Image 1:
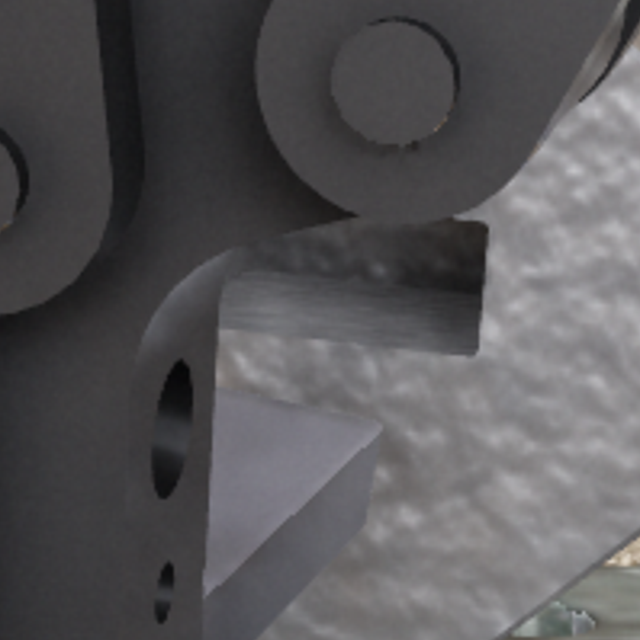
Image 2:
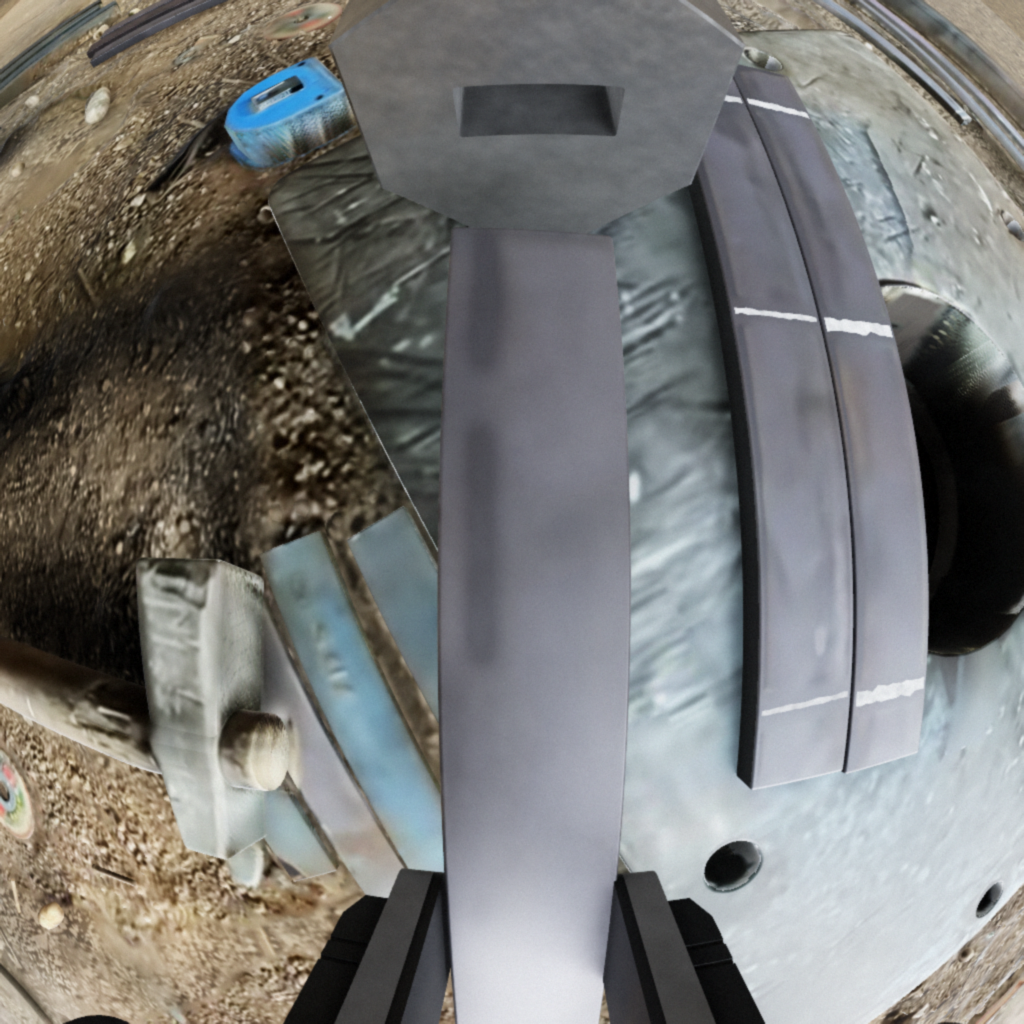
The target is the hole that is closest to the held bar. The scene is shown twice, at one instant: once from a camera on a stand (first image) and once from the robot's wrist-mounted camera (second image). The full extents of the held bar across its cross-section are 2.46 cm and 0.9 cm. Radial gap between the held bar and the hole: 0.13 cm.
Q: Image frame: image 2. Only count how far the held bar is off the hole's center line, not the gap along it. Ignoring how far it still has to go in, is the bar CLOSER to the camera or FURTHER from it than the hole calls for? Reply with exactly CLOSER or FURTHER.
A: FURTHER
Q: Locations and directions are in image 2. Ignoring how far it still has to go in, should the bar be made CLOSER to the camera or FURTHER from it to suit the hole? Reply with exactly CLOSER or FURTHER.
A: CLOSER
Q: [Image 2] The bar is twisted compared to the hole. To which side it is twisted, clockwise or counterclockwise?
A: Clockwise
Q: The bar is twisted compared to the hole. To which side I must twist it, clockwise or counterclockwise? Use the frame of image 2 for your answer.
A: Counterclockwise
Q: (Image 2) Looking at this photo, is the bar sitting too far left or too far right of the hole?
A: It's sitting too far left.
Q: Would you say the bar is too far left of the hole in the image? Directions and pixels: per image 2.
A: Yes
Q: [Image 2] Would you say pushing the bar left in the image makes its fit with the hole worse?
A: Yes
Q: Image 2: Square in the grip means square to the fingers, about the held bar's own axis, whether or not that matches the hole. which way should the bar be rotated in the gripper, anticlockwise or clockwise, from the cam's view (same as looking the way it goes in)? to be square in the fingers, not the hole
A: anticlockwise
